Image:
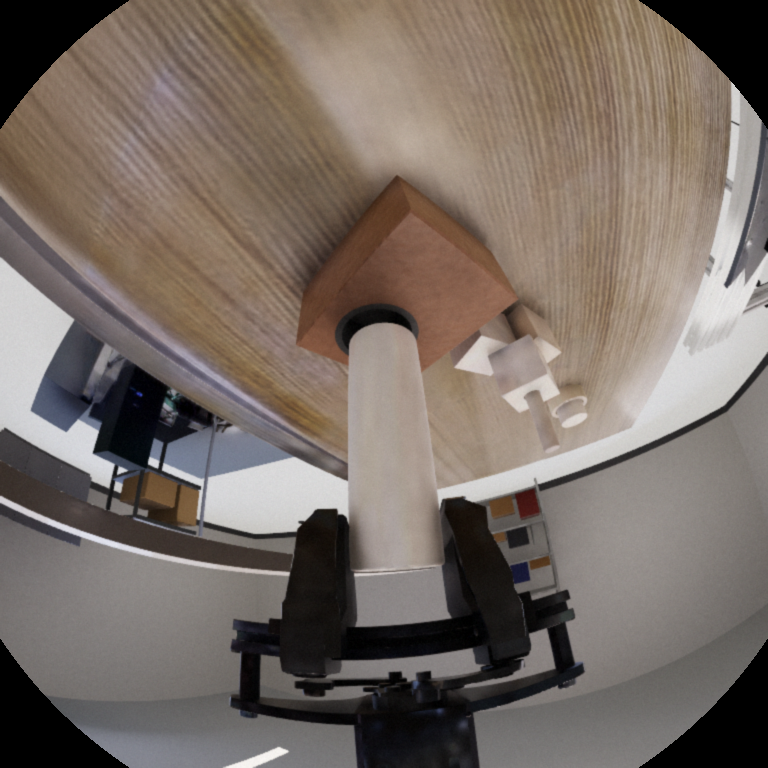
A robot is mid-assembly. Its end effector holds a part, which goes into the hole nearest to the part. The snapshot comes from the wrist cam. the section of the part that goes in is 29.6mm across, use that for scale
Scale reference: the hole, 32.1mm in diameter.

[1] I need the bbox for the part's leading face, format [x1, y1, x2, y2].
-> [349, 322, 416, 367]

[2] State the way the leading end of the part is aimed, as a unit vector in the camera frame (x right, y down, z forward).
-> [-0.06, -0.82, 0.57]

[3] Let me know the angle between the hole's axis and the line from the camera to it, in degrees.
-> 46°

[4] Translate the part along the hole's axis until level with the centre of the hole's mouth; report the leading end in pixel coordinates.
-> (381, 334)

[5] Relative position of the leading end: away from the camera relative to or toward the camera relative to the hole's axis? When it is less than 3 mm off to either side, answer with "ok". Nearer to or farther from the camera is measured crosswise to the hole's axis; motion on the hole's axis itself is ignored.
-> ok

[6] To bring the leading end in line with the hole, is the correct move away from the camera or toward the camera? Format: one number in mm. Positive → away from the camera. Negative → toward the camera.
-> +0.6

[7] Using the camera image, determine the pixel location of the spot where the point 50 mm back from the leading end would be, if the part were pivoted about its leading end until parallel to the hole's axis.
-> (394, 453)

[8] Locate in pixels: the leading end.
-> (382, 346)

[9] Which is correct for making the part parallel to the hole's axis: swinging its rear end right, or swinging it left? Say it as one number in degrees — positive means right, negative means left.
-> +2

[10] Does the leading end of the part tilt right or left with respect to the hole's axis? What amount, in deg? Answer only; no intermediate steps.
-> Right, 2°

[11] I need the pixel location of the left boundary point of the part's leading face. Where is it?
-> (349, 349)

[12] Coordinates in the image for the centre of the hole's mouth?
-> (377, 335)

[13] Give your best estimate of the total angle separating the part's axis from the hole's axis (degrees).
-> 2°
